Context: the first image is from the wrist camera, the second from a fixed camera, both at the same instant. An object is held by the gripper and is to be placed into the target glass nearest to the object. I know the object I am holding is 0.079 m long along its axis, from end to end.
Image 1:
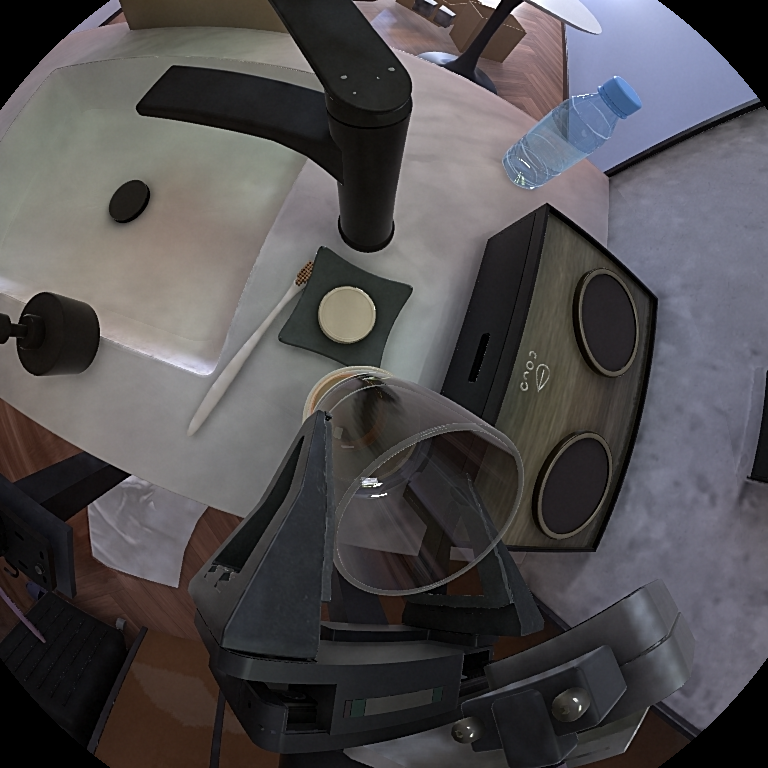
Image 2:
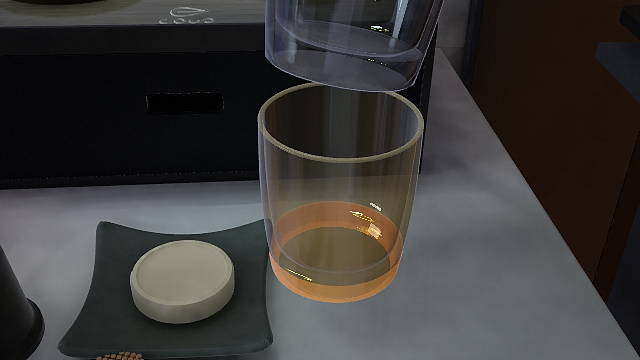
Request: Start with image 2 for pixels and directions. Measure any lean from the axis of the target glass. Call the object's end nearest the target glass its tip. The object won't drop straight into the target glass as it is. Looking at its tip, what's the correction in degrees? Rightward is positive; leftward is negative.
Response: +8.4°
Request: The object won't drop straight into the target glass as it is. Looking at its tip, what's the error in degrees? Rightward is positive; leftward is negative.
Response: -8.4°
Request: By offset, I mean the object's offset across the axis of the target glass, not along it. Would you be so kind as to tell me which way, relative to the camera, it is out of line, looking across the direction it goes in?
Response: Toward the camera
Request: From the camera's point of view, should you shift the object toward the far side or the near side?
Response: The far side
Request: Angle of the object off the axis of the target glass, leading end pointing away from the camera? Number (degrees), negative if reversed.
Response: -11.9
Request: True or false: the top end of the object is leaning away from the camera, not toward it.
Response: True
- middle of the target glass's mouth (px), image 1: (363, 426)
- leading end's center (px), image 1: (367, 429)
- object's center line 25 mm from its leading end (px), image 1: (383, 451)
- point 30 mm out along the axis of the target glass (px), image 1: (373, 437)
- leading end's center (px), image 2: (339, 70)
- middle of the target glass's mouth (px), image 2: (341, 116)
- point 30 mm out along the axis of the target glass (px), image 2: (343, 51)
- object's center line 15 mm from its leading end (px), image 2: (346, 34)
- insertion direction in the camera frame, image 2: [-0.02, 0.83, 0.55]
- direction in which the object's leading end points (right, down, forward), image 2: [-0.18, 0.91, 0.37]
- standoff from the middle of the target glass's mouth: 23.2 mm
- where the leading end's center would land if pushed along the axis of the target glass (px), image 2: (337, 119)
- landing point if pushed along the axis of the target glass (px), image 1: (359, 422)
